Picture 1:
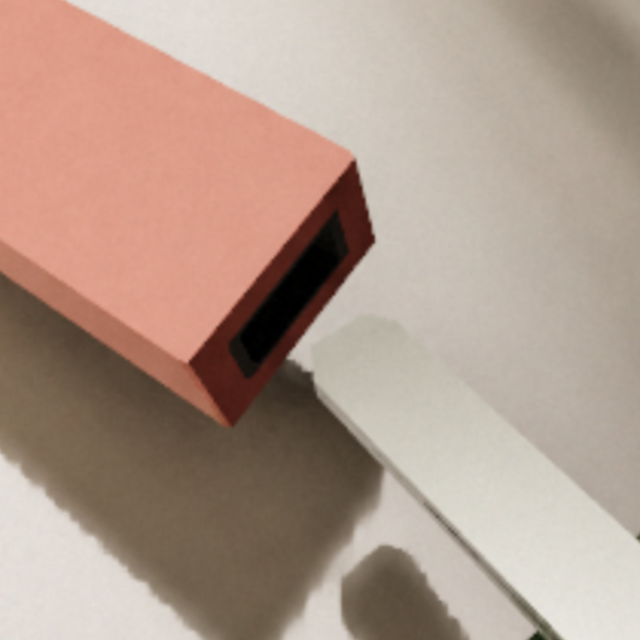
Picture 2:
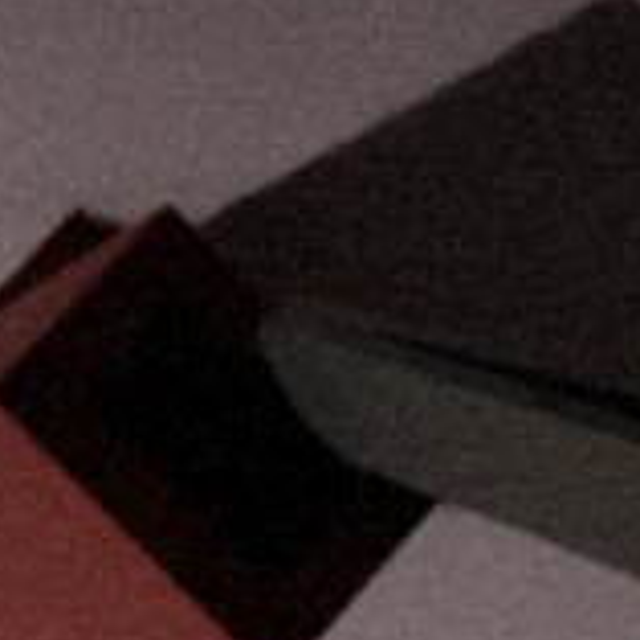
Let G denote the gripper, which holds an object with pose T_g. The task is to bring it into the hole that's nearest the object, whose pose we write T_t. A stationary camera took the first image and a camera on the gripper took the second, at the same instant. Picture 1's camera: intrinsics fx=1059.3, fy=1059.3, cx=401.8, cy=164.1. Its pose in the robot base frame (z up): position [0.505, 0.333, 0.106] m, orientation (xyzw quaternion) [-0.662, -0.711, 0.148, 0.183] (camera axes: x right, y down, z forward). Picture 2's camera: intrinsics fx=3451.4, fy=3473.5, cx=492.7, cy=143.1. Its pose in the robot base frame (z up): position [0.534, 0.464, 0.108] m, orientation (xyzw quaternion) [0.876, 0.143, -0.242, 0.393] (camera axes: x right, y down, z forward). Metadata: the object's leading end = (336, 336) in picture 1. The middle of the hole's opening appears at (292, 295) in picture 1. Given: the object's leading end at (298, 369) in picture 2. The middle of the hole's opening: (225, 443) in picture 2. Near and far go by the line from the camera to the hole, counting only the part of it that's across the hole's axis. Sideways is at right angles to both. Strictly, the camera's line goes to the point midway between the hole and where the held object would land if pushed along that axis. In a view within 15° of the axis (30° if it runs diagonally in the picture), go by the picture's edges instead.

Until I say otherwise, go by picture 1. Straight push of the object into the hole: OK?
No. Swing the object's tail end 11° toward the top of the picture and 12° away from the viewer, pivoting on its leading end. Turn it 9° anticlockwise, as seen from its tail end. Move the object 4 mm toward the viewer. Then push it straight in.
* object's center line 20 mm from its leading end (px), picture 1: (514, 515)
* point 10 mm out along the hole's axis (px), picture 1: (399, 361)
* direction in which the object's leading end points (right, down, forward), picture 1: [-0.64, -0.51, 0.58]
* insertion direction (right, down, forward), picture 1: [-0.82, -0.43, 0.38]
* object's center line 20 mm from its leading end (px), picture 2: (482, 432)
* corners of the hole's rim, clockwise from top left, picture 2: (184, 320), (342, 481), (266, 567), (104, 404)
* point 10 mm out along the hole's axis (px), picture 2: (291, 416)
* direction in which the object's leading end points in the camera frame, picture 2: [-0.44, -0.07, 0.90]
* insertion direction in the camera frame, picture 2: [-0.37, 0.20, 0.91]
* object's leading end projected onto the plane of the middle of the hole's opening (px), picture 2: (276, 379)
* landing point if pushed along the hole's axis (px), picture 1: (303, 316)
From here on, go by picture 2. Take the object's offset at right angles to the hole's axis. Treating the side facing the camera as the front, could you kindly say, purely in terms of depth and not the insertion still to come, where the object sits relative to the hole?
Behind it
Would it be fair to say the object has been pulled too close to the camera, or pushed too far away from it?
pushed
